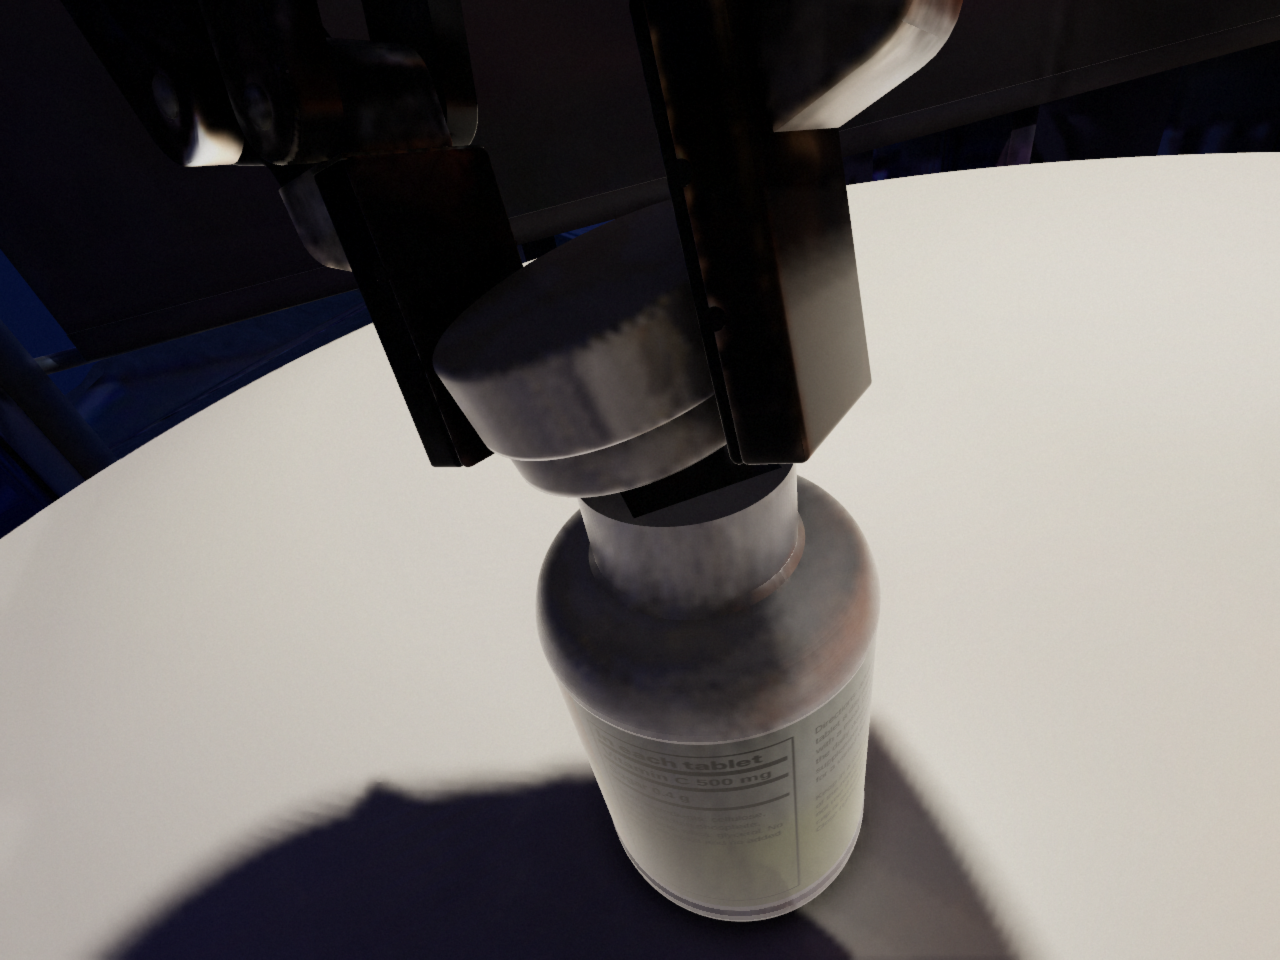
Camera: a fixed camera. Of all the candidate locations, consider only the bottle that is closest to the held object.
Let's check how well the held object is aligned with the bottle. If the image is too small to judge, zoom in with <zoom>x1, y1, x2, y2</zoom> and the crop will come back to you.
<zoom>450, 260, 940, 750</zoom>
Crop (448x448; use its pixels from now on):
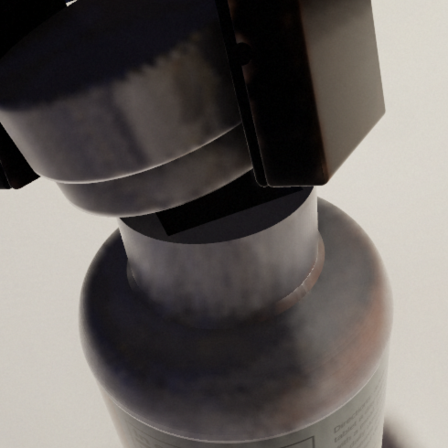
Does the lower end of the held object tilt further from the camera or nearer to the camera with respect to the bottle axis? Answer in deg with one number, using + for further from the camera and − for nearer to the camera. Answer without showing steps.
-1
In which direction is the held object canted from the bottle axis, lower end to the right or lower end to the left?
right
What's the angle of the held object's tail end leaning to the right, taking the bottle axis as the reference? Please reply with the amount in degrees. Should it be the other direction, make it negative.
-14
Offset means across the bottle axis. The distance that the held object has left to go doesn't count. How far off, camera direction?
5.0 mm too close to the camera.
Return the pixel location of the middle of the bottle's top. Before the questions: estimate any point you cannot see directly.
(210, 176)
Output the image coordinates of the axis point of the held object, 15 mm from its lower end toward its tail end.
(131, 26)
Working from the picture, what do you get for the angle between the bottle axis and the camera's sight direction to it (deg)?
56 deg
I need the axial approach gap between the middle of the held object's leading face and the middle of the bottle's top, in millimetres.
12.4 mm
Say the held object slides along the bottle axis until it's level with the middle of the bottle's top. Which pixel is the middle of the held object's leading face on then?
(193, 198)
